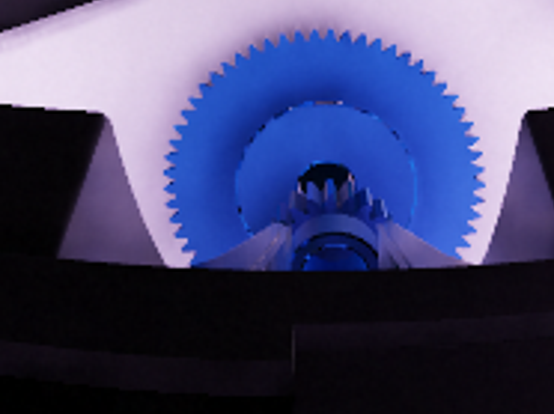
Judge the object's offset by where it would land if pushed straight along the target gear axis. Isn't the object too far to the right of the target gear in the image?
Yes
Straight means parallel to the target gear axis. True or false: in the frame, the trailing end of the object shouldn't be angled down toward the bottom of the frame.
True
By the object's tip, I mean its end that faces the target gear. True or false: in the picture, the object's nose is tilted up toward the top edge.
True
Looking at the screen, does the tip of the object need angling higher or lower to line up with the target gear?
Lower
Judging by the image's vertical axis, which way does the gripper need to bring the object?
Up
